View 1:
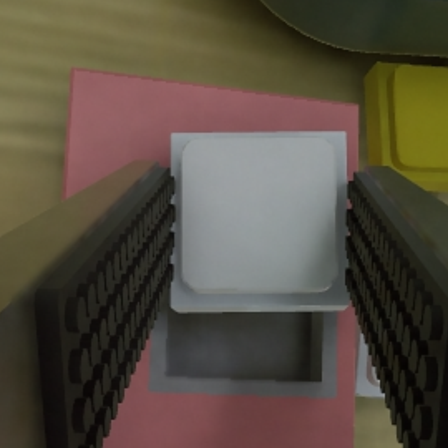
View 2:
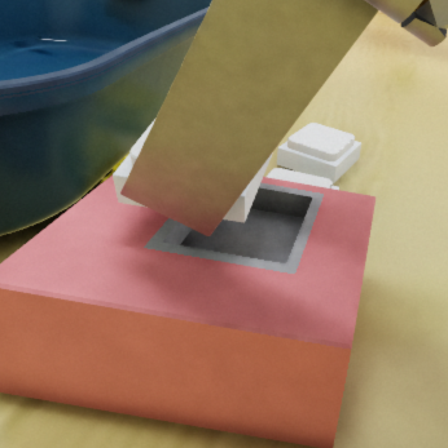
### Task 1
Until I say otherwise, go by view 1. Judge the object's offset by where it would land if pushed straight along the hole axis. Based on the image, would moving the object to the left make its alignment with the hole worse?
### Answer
Yes

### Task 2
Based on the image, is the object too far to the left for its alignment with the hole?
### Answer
Yes

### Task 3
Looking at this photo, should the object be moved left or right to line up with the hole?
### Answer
It should be moved right.

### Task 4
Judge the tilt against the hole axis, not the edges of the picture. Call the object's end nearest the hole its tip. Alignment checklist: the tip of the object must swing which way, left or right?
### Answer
left

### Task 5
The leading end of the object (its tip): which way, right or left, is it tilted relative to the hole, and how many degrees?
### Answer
Right, 13°

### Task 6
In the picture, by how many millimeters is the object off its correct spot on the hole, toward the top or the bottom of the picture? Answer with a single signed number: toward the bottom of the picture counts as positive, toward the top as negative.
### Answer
-12 mm

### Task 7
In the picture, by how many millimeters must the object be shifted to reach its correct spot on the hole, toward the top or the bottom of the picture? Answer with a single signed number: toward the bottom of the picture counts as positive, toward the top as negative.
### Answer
+12 mm

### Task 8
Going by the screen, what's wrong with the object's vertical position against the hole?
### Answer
It's high

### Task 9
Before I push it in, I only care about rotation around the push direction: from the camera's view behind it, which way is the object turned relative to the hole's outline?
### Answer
Counterclockwise

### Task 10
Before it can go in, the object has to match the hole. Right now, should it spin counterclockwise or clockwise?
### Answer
clockwise

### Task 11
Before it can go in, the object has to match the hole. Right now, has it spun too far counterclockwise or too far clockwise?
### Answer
counterclockwise
